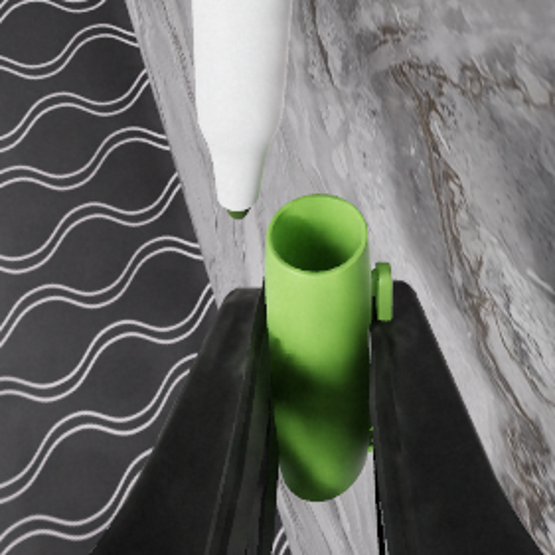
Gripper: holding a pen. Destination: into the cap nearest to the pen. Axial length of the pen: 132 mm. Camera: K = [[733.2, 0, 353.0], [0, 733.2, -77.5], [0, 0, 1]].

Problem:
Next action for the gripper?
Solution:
Tilt the pen's tail end 5° left, pivoting on its leading end. Move the pen 8.0 mm right and 1.6 mm away from the camera. Then push it straight in.
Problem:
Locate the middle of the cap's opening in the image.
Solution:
[317, 232]
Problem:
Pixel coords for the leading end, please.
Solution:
[237, 217]
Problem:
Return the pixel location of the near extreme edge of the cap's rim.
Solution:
[321, 270]
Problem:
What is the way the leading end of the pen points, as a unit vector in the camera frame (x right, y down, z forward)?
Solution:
[-0.08, 0.90, 0.43]
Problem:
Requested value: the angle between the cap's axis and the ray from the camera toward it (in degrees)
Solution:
41
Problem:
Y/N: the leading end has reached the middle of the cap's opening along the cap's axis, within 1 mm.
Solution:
No
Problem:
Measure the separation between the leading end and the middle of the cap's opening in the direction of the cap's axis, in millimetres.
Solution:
5.3
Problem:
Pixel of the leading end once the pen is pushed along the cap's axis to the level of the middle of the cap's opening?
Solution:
[241, 254]
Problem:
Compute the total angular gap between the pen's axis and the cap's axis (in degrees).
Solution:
5
